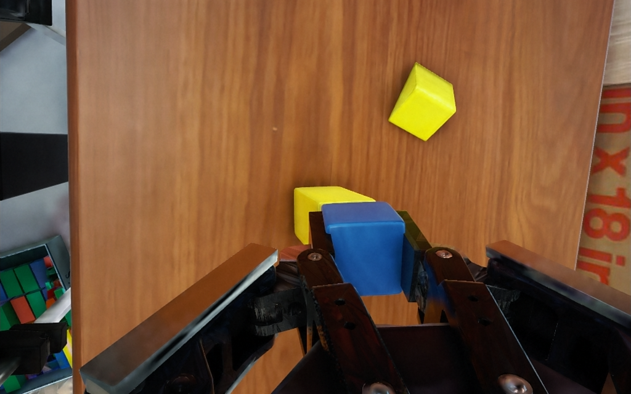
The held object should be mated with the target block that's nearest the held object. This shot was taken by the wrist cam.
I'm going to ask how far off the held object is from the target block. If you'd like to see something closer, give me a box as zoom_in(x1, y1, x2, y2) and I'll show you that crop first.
zoom_in(280, 170, 410, 300)
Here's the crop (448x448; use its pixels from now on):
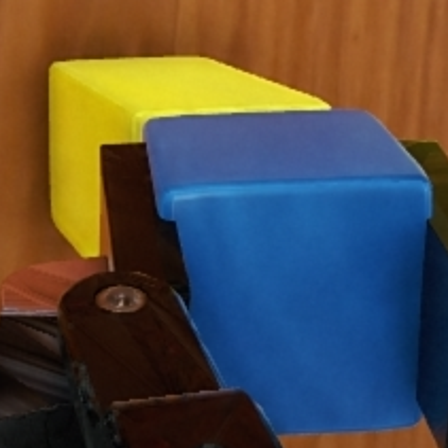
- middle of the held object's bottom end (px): (254, 220)
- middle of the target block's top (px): (237, 213)
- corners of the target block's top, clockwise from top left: (132, 111), (339, 101), (336, 308), (134, 326)
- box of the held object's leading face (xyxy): [138, 105, 371, 331]
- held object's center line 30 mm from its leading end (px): (294, 312)
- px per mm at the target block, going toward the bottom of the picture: 7.2
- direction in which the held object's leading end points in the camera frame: [-0.05, -0.24, 0.97]
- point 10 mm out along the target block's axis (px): (262, 230)
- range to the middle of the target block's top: 18.5 cm
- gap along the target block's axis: 6.2 mm
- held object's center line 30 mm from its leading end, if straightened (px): (346, 281)
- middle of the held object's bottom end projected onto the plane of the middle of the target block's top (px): (239, 209)
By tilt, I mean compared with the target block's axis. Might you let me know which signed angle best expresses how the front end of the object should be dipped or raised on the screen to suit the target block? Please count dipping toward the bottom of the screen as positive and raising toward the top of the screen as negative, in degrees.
+6°
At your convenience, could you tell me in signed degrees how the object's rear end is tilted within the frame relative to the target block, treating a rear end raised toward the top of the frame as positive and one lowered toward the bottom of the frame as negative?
-6°
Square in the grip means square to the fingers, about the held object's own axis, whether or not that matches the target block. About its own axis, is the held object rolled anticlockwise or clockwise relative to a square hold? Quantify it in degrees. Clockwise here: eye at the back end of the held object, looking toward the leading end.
anticlockwise, 2°
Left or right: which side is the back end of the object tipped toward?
Left
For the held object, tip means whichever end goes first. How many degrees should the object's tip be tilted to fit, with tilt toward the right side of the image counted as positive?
-11°
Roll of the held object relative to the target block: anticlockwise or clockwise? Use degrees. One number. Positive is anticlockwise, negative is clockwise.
+1
